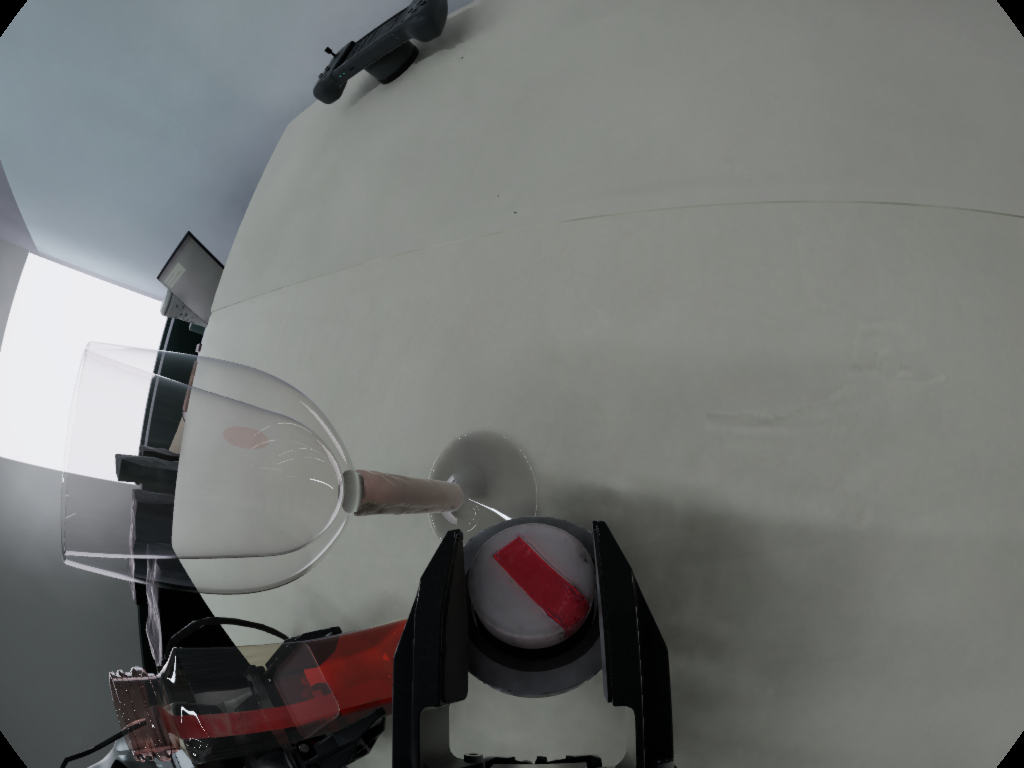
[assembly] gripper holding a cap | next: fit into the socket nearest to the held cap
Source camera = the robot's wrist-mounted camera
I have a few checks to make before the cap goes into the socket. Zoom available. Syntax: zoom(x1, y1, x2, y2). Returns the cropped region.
zoom(450, 490, 670, 710)
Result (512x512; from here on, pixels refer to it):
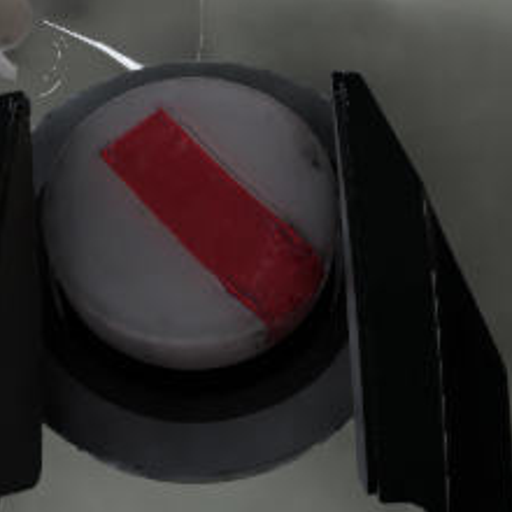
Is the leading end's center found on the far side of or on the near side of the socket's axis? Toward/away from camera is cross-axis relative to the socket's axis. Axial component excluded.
far side
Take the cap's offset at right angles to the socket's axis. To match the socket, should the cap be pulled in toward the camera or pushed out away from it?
Pulled in
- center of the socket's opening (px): [196, 255]
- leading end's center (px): [193, 237]
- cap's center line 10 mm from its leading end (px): [191, 214]
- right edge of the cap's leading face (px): [332, 226]
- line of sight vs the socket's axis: 16 deg
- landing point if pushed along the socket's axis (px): [194, 243]
